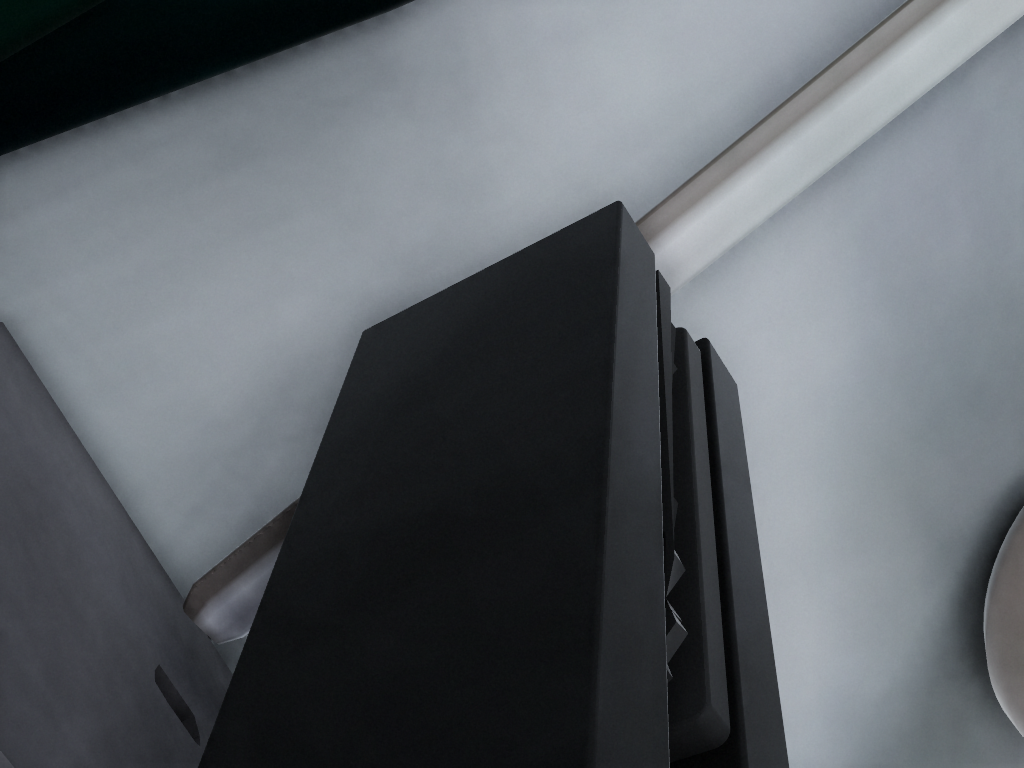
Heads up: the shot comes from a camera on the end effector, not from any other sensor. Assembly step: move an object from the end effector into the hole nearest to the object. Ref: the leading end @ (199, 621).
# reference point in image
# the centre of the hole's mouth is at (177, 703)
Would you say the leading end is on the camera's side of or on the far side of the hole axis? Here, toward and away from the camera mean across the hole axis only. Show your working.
Leading end at (199, 621), hole at (177, 703)
Gap along the axis ≈ 6.2 mm
Pushed straight in, it lands at (140, 651)
Its miss has a component of 11.7 px towards the camera
Scale that way ≈ 2.85 px/mm
Offset = 11.7 / 2.85 = 4.1 mm
Answer: Camera's side
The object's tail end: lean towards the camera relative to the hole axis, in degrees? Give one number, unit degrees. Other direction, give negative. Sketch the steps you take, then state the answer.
If it were straight, the object would be seen about 77° from end-on
It's seen about 76° from end-on
Its tail end leans 77 - 76 = 1° towards the camera, so its leading end points away from the camera
Answer: 1
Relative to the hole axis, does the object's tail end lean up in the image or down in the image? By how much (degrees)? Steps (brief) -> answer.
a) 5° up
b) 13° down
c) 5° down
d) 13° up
Leading end at (199, 621)
50 mm back along its center line: (599, 299)
If it were straight, that would be at (657, 394)
The difference has a component of 109.7 px up in the image
At about 10.0 px/mm, that's 109.7 / 10.0 = 11.0 mm
Its tail end leans asin(11.0 / 50) = 13° that way, so its leading end points down in the image
Answer: d
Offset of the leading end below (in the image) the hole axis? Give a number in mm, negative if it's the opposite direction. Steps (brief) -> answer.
Leading end at (199, 621), hole at (177, 703)
Gap along the axis ≈ 6.2 mm
Pushed straight in, it lands at (140, 651)
Its miss has a component of 63.4 px up in the image
Scale that way ≈ 10.28 px/mm
Offset = 63.4 / 10.28 = 6.2 mm
Answer: -6.2
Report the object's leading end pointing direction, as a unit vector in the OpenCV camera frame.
[-0.78, 0.63, -0.07]
